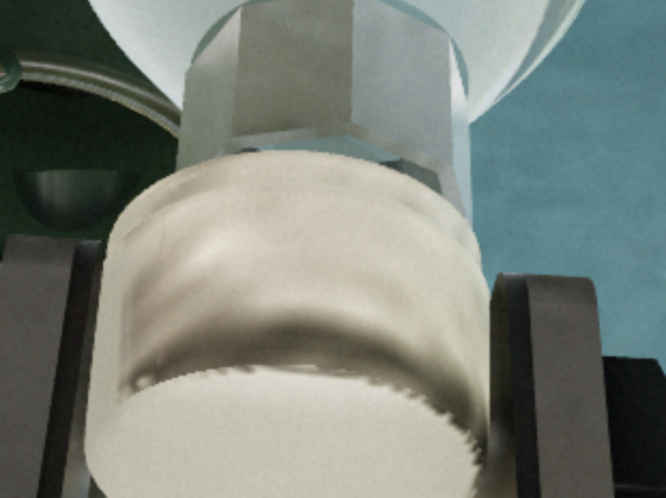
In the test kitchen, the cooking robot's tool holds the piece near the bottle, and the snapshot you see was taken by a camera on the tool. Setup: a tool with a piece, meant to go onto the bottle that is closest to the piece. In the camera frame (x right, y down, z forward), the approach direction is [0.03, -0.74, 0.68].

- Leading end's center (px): (294, 263)
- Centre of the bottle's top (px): (324, 222)
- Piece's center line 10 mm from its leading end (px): (290, 370)
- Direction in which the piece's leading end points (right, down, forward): [0.02, -0.77, 0.64]
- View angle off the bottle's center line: 51.3°
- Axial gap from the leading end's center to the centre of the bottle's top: 7.5 mm
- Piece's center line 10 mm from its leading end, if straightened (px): (289, 366)
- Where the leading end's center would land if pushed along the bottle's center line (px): (298, 190)
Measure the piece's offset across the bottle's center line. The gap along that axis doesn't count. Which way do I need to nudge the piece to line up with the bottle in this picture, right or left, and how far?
Right, 2.3 mm
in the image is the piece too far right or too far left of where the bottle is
too far left
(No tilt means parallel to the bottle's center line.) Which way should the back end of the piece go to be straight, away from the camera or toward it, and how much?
Toward the camera, 2.6 degrees.
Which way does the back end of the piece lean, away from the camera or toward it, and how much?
Away from the camera, 2.6 degrees.
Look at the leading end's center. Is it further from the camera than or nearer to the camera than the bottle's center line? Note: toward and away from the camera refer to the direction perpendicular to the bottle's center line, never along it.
Nearer
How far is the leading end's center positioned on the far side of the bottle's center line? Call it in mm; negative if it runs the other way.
-4.0
